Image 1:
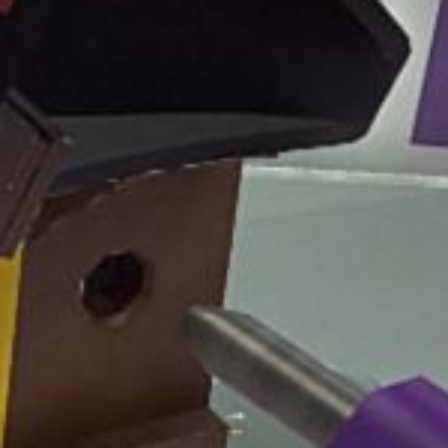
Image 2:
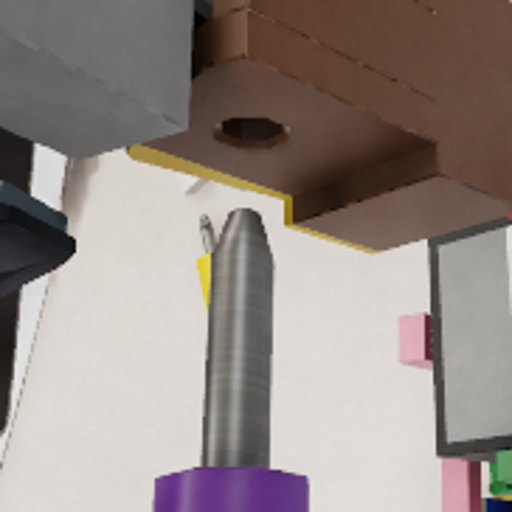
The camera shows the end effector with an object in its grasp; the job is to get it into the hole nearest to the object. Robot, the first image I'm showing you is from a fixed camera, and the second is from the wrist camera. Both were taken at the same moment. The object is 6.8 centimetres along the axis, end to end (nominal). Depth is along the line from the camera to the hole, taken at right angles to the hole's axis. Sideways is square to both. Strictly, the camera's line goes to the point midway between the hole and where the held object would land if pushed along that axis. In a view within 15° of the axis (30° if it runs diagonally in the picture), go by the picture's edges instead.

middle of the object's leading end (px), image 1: (193, 319)
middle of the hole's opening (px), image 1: (116, 288)
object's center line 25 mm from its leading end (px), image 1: (352, 428)
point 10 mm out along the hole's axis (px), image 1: (168, 337)
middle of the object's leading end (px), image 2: (244, 213)
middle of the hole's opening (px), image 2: (251, 132)
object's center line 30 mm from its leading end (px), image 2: (234, 481)
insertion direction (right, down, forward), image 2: [-0.02, -0.95, 0.30]
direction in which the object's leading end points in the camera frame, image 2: [-0.02, -0.92, 0.40]
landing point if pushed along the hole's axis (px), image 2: (246, 122)
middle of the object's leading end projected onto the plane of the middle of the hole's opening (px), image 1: (134, 265)
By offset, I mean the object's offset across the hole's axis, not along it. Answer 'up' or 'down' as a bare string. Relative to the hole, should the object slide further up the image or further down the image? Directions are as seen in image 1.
down
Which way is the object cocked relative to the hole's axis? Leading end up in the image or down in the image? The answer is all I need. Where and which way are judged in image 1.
down
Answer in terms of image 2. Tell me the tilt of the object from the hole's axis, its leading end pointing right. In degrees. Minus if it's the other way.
1
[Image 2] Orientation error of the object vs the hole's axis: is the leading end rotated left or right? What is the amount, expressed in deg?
right, 1°
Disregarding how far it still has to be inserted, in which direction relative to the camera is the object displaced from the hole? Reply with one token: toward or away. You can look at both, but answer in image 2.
toward
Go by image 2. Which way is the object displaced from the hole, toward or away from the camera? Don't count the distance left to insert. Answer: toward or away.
toward
